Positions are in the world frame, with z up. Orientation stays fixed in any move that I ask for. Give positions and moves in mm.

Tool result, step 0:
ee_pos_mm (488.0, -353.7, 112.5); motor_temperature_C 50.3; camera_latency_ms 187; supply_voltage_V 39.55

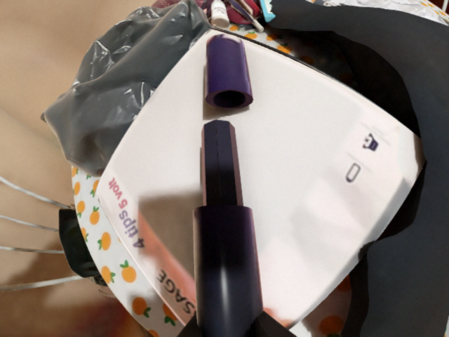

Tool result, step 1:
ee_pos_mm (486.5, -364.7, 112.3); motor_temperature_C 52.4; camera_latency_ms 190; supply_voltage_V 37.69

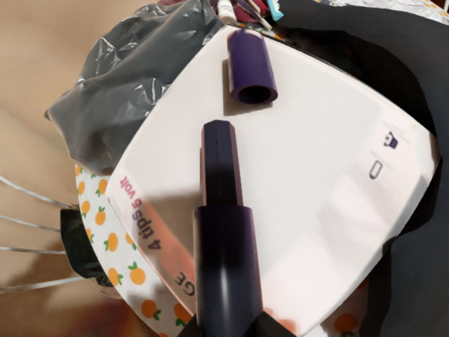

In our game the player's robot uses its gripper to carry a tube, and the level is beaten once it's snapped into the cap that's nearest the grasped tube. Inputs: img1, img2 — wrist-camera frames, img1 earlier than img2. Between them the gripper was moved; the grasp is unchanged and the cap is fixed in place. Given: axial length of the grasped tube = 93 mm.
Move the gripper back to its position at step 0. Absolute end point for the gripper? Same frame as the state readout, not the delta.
(488.0, -353.7, 112.5)
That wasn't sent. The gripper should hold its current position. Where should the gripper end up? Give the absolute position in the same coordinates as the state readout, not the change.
(486.5, -364.7, 112.3)
